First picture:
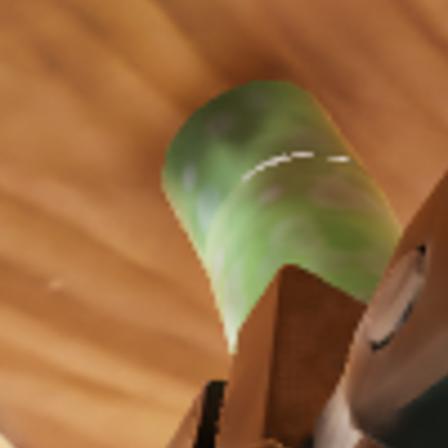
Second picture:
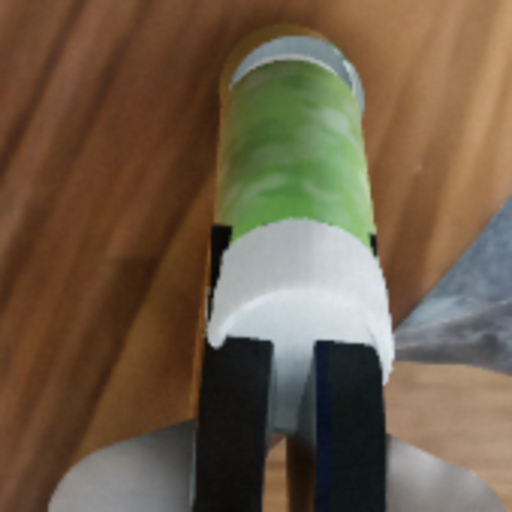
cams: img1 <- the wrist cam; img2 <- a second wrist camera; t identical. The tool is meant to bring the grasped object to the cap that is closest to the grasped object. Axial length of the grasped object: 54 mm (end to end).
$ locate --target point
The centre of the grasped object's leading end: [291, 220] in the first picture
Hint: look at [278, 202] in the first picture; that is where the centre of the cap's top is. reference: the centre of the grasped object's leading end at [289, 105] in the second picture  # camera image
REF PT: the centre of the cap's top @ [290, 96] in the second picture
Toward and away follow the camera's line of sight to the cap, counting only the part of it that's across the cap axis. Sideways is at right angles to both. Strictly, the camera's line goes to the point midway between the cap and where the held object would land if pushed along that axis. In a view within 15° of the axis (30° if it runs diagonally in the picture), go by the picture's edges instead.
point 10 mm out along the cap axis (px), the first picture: [320, 269]
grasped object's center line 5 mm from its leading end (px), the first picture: [302, 245]
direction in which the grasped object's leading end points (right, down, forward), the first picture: [-0.24, -0.31, 0.92]
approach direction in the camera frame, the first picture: [-0.44, -0.49, 0.75]
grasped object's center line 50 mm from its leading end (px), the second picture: [293, 339]
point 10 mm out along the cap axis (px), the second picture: [300, 111]
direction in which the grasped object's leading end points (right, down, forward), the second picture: [-0.06, -0.42, 0.90]
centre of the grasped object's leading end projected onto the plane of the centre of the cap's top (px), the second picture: [286, 100]
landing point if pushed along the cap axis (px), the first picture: [276, 197]

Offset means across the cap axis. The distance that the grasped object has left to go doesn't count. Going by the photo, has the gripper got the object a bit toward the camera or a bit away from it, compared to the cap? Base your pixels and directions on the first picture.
A bit toward the camera, 0.8 mm.

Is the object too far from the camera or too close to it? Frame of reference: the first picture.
Too close to the camera, by 0.8 mm.

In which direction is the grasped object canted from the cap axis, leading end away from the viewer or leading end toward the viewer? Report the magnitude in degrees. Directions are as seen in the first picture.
away, 18°

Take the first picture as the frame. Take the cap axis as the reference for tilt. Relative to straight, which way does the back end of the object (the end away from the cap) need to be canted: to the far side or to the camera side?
Far side
